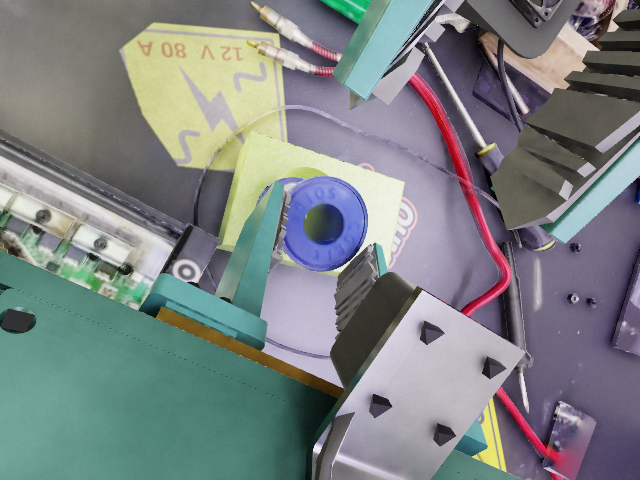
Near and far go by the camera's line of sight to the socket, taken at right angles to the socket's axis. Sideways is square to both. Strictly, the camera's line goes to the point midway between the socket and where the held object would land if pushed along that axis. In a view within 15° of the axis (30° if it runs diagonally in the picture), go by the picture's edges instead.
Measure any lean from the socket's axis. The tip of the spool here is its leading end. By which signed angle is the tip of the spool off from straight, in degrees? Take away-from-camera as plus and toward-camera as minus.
+6°
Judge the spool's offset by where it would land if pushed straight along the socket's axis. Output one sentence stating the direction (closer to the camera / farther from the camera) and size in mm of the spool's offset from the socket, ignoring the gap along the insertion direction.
The spool is 13.3 mm closer to the camera.
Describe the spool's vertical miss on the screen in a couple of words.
Too far down
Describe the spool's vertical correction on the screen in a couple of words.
Move it up
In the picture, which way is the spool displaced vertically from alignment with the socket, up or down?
Down
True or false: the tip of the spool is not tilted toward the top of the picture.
False
